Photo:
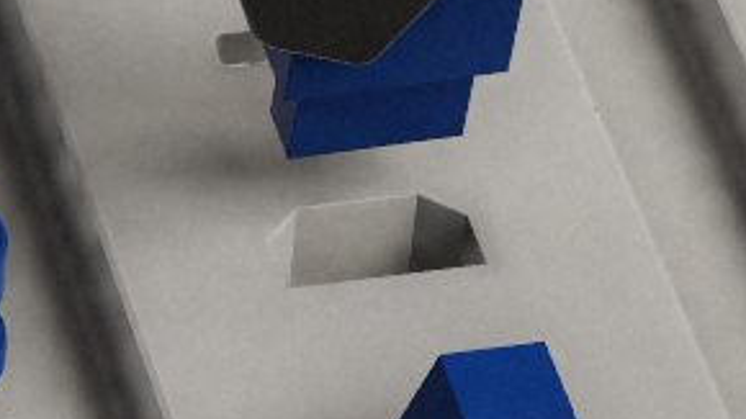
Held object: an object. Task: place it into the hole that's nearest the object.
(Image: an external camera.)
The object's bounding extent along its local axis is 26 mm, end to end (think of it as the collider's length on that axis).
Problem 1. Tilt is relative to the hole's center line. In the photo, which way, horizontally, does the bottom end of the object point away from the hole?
Left
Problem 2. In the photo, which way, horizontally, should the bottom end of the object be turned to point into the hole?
Right
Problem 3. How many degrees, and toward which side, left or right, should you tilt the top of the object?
3 degrees, left
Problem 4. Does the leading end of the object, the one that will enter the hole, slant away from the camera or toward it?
away
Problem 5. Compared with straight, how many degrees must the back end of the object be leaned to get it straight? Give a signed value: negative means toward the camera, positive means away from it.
+5°
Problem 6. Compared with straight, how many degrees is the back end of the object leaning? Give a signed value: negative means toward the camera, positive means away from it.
-5°
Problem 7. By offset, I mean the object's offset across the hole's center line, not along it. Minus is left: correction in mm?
2 mm
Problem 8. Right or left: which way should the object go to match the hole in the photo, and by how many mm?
Right, 2 mm
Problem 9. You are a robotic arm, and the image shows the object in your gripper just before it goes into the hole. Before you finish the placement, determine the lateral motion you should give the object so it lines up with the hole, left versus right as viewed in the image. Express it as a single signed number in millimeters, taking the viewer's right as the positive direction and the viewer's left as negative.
+2 mm
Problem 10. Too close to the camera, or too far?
Too far.
